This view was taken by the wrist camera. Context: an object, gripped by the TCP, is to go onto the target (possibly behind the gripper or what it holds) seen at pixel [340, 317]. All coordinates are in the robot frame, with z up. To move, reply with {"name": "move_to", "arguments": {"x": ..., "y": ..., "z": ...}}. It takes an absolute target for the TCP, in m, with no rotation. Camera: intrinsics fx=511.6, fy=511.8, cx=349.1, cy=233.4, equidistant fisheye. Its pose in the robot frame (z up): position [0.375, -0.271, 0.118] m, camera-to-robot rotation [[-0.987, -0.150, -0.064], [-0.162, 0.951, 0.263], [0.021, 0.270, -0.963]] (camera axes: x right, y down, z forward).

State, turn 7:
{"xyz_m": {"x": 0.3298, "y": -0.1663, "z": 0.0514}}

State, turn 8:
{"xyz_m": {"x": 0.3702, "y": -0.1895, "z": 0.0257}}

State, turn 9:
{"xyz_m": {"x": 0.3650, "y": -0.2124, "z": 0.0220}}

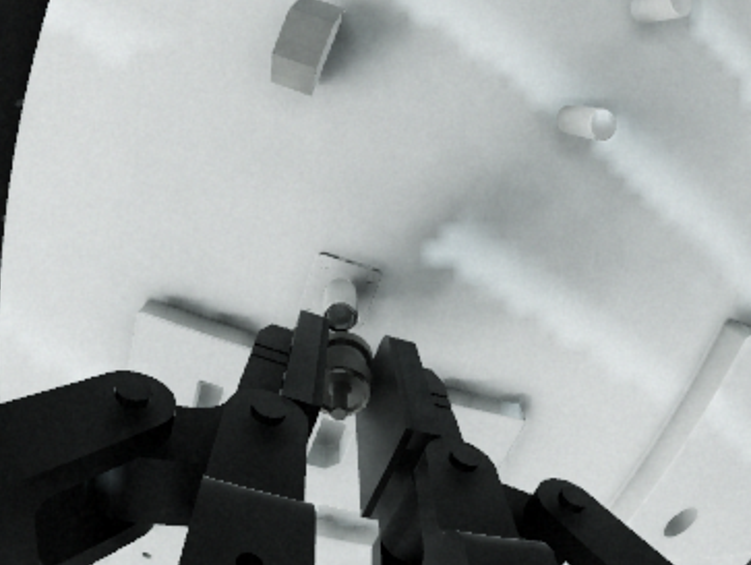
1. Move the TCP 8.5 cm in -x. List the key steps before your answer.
Now at {"x": 0.3650, "y": -0.2124, "z": 0.0220}
Move by {"x": -0.0850, "y": 0.0000, "z": 0.0000}
x: 0.3650 - 0.0850 = 0.2800
y: -0.2124 + 0.0000 = -0.2124
z: 0.0220 + 0.0000 = 0.0220
=> {"name": "move_to", "arguments": {"x": 0.2800, "y": -0.2124, "z": 0.0220}}
